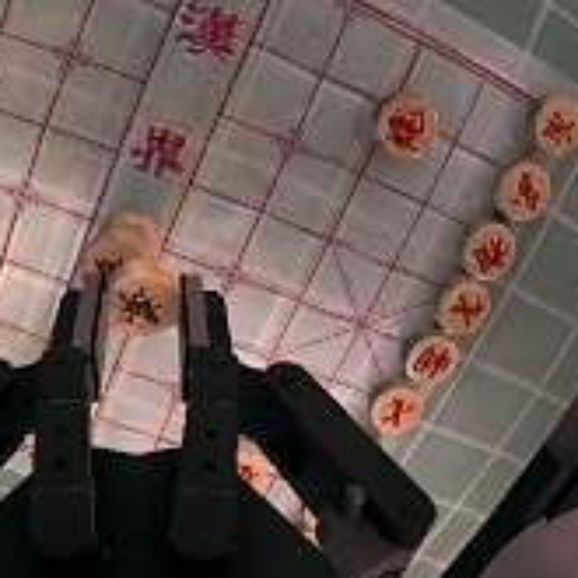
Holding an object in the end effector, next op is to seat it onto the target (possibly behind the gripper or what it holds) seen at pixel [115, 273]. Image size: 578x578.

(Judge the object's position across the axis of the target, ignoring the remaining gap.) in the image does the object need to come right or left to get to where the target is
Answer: left
